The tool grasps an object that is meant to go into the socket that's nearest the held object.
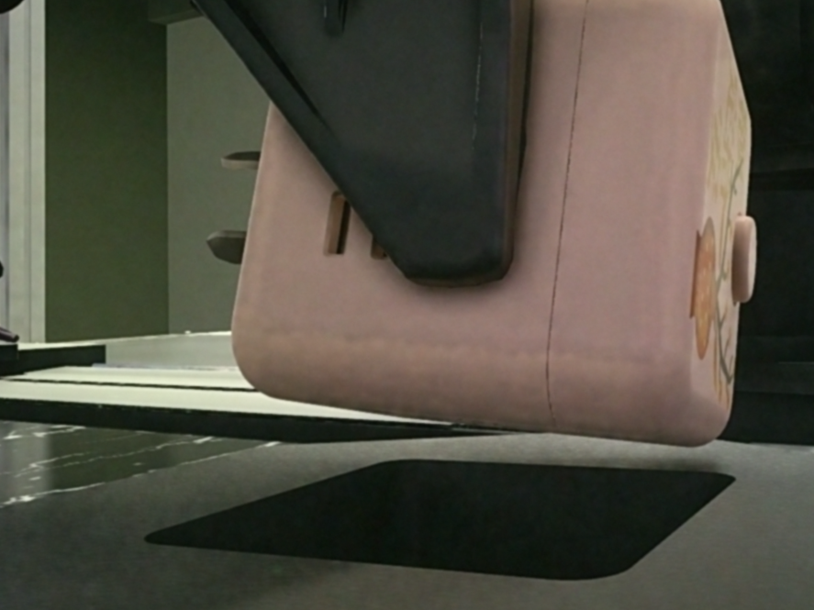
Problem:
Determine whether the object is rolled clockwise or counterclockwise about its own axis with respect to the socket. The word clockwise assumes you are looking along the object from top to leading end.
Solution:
counterclockwise

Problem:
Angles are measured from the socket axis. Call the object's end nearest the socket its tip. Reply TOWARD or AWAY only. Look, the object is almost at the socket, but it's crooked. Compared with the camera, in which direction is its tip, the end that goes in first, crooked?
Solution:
TOWARD

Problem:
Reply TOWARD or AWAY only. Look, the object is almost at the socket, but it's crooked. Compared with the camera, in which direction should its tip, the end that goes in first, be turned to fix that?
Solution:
AWAY

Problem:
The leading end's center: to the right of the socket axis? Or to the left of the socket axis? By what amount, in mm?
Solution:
right, 4.3 mm

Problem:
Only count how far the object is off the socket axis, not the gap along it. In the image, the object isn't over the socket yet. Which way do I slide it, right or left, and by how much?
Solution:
Left, 4.3 mm

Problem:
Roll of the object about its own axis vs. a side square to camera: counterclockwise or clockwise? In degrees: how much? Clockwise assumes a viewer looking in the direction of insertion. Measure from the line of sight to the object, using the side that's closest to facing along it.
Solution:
clockwise, 19°

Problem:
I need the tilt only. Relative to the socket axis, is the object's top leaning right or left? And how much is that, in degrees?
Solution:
right, 8°

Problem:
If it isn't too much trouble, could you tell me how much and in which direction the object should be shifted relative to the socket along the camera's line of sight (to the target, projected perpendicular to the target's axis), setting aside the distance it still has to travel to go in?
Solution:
9.9 mm toward the camera

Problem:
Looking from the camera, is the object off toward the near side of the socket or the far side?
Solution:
Far side

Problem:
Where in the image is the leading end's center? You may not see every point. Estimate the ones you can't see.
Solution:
(501, 425)

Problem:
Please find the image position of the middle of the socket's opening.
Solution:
(471, 503)

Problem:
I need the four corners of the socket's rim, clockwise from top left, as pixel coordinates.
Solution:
(122, 541), (394, 457), (744, 473), (610, 585)

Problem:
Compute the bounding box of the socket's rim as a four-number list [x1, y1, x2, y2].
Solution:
[122, 457, 744, 585]

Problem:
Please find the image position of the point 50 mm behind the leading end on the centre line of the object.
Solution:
(541, 89)

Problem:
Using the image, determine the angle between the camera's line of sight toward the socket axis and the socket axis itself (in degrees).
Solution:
78°

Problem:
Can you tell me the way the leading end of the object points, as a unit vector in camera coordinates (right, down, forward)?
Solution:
[-0.11, 0.97, -0.20]

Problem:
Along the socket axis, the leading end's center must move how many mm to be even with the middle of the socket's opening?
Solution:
8.6 mm

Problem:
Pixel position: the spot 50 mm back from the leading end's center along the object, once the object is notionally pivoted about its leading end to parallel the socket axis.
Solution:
(494, 72)

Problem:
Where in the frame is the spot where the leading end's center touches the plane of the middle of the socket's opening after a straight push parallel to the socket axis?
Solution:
(503, 487)
